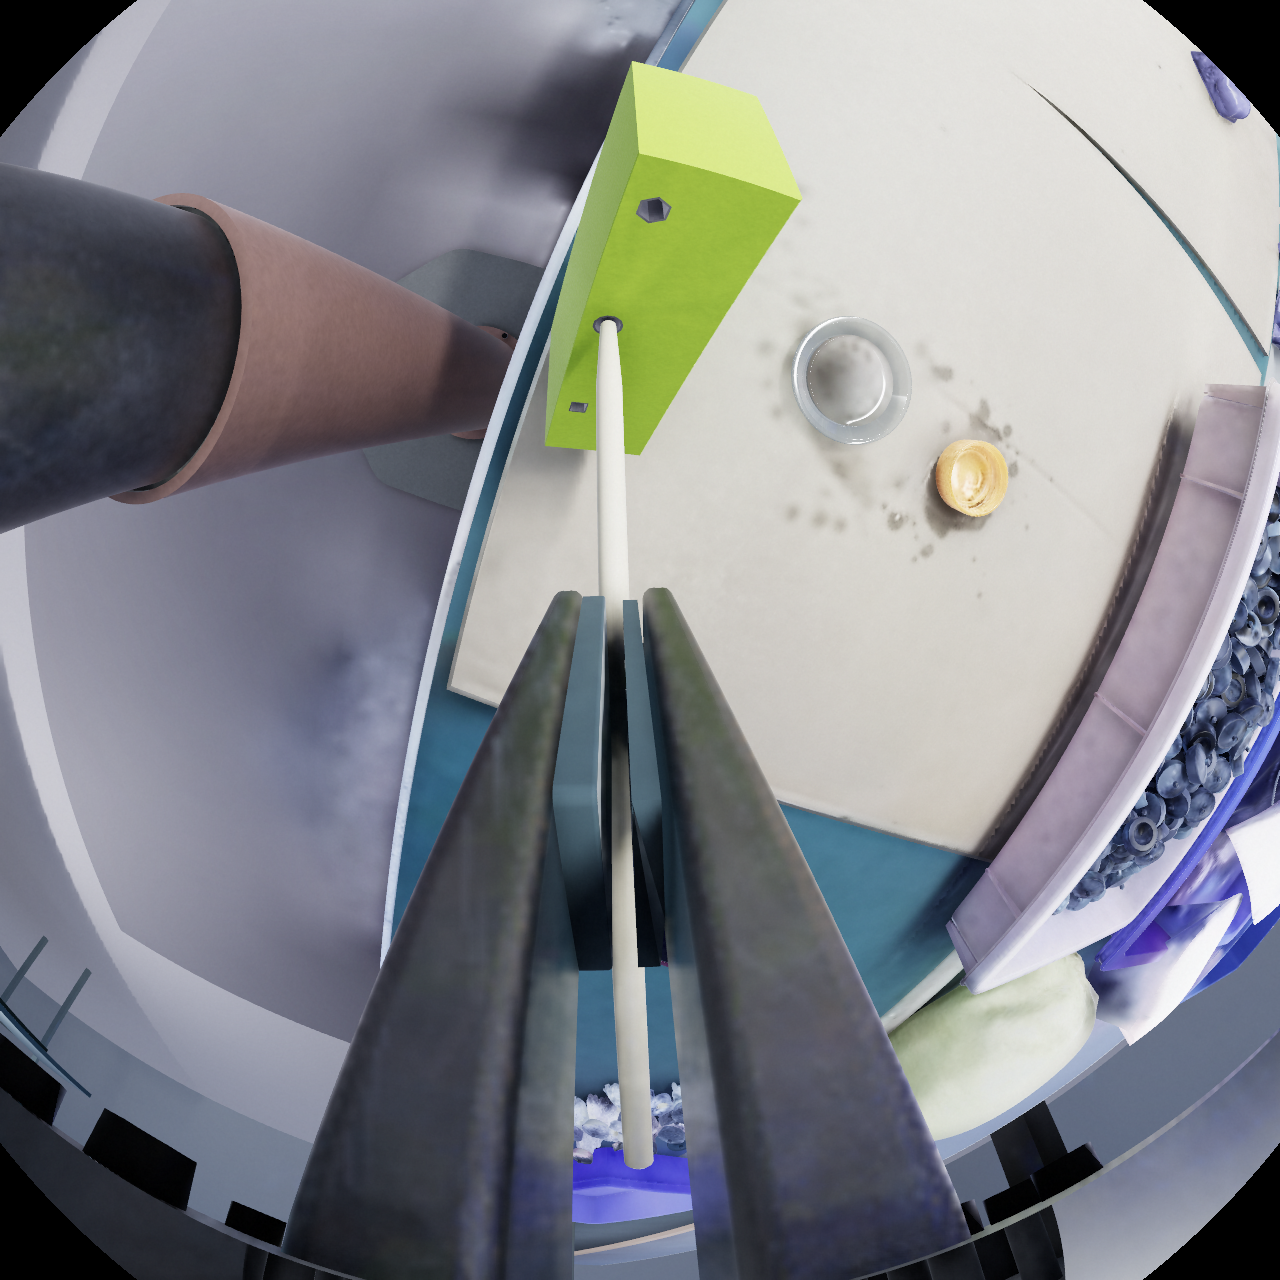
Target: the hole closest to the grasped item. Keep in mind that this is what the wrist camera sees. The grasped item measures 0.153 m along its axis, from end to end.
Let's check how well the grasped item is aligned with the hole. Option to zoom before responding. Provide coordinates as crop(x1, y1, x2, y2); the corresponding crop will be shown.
crop(520, 270, 690, 440)
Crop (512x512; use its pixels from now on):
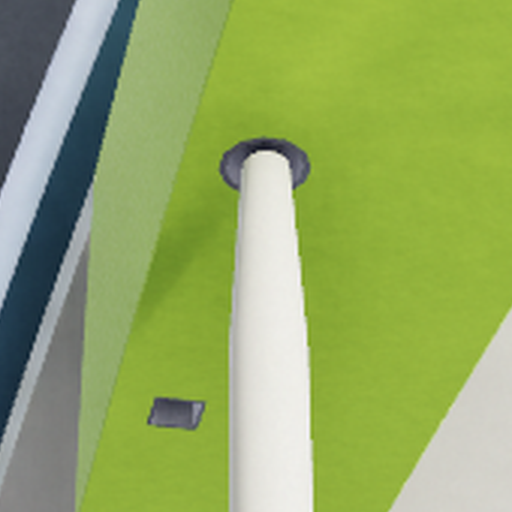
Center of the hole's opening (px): (264, 167)
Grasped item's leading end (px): (265, 164)
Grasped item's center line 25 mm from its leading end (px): (269, 427)
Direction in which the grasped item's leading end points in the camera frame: [-0.04, -0.96, 0.29]
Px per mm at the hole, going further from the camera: 9.1
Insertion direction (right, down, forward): [-0.03, -0.98, 0.20]
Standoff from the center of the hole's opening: 4 mm
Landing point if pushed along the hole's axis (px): (265, 129)
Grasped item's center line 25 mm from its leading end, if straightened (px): (267, 450)
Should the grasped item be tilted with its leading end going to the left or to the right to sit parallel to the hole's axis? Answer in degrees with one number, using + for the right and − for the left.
0
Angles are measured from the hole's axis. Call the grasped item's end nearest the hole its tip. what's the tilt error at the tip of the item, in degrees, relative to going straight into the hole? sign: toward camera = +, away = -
-5°
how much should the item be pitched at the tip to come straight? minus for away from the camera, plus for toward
+5°
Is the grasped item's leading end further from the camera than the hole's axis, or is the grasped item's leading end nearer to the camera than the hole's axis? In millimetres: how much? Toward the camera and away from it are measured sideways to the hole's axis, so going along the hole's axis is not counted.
Nearer, 4 mm
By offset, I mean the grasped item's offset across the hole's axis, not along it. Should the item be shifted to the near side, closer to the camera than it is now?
No
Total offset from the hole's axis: 4 mm
